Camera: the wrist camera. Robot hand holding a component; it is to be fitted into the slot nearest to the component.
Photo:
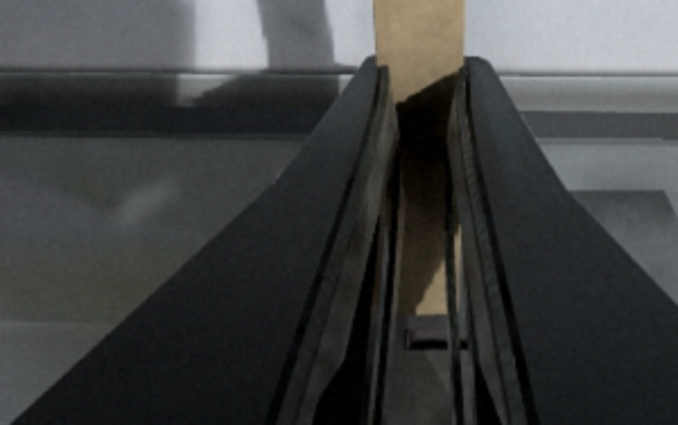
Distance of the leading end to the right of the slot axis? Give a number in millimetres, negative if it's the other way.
-3.3
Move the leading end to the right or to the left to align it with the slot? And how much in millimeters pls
Right, 3.3 mm
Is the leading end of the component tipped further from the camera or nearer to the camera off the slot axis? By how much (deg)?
Further, 7.3 degrees
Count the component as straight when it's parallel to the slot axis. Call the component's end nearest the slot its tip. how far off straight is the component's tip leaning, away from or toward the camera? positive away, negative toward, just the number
+7.3°
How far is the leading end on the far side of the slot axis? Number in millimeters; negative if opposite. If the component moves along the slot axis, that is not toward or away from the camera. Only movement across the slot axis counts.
3.7
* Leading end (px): (424, 308)
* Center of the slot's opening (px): (445, 339)
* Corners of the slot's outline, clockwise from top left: (407, 329), (482, 330), (483, 349), (406, 349)
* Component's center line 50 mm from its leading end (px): (417, 58)
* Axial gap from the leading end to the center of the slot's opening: 2.6 mm
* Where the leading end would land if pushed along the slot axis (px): (425, 321)
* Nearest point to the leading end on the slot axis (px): (444, 326)
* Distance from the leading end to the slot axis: 4.9 mm
